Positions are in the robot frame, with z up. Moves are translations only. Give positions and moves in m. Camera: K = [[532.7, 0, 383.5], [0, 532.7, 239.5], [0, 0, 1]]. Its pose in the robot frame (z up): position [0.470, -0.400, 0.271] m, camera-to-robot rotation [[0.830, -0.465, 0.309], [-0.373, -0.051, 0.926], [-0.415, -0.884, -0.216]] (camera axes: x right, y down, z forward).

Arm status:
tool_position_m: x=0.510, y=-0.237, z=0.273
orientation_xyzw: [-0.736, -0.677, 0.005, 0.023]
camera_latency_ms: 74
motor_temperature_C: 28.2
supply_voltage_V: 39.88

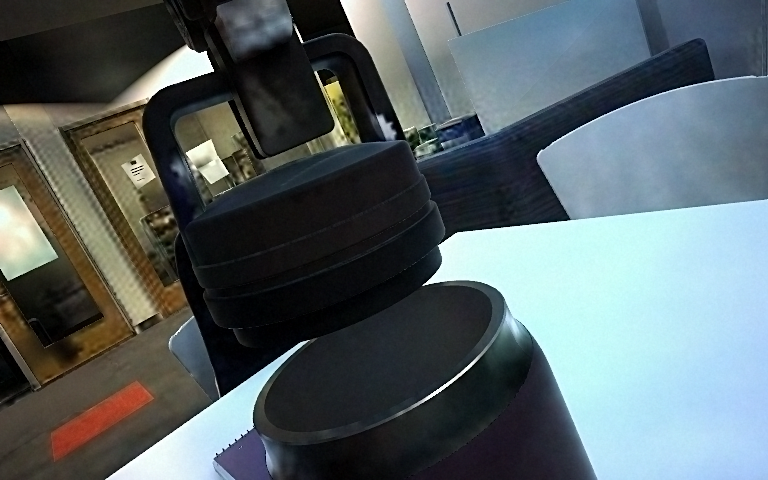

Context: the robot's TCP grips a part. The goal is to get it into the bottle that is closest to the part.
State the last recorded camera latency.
74 ms
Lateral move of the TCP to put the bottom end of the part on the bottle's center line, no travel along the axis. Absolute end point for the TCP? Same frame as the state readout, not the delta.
x=0.507, y=-0.260, z=0.273
